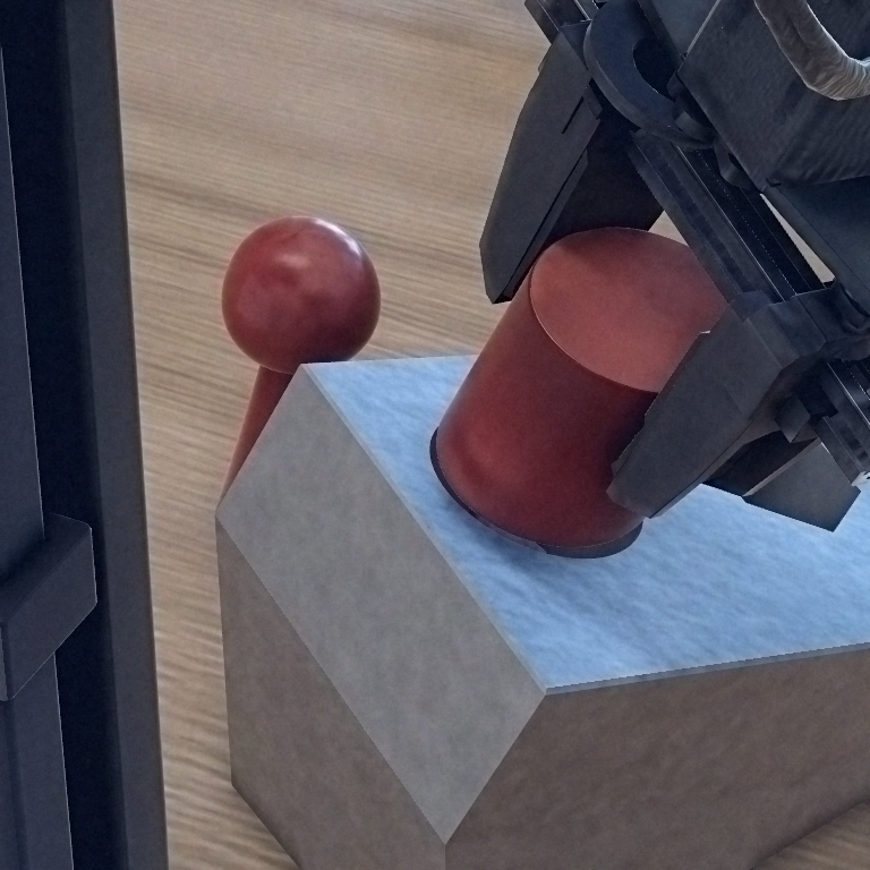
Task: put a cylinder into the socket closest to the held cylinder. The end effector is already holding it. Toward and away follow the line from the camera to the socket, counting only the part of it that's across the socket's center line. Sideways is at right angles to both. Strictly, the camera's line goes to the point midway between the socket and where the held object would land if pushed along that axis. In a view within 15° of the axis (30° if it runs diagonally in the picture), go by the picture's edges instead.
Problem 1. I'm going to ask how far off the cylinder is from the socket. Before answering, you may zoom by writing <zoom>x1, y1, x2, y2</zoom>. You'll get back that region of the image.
<zoom>310, 270, 760, 720</zoom>
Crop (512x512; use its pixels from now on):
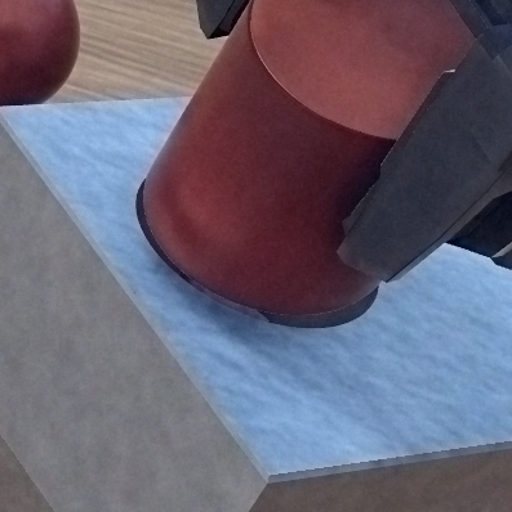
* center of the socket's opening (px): (258, 241)
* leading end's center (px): (269, 221)
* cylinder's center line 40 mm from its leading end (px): (377, 43)
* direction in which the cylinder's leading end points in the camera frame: [-0.36, 0.63, 0.69]
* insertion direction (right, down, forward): [-0.44, 0.72, 0.53]
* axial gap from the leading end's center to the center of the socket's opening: 8.3 mm
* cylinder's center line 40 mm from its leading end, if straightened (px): (398, 18)
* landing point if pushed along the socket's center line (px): (243, 261)
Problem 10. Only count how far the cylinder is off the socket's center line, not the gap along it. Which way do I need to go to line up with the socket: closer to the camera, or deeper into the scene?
Deeper into the scene.
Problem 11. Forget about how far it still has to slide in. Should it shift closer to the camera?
No
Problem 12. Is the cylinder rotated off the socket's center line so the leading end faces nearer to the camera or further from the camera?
further
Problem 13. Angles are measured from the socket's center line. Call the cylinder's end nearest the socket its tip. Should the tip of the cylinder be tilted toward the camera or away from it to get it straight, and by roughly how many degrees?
Toward the camera, 11°
